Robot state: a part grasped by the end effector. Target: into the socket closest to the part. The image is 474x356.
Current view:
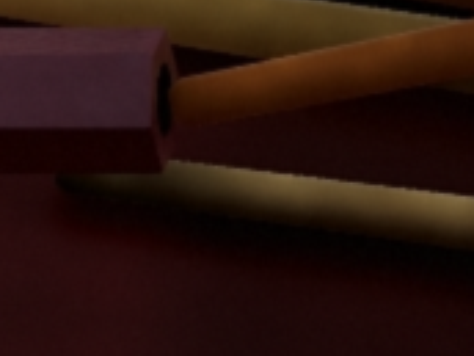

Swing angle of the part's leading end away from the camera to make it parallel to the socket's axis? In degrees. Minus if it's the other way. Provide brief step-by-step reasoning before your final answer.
If it were straight, the part would be seen about 78° from end-on
It's seen about 77° from end-on
Its tail end leans 78 - 77 = 1° towards the camera, so its leading end points away from the camera
So: -1
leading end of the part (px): (173, 105)
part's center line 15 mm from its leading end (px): (343, 72)
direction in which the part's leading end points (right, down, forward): [-0.95, 0.19, 0.26]
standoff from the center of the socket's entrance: 0.7 mm
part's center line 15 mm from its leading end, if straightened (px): (347, 104)
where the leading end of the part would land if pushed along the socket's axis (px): (165, 105)
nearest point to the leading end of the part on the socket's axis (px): (172, 100)
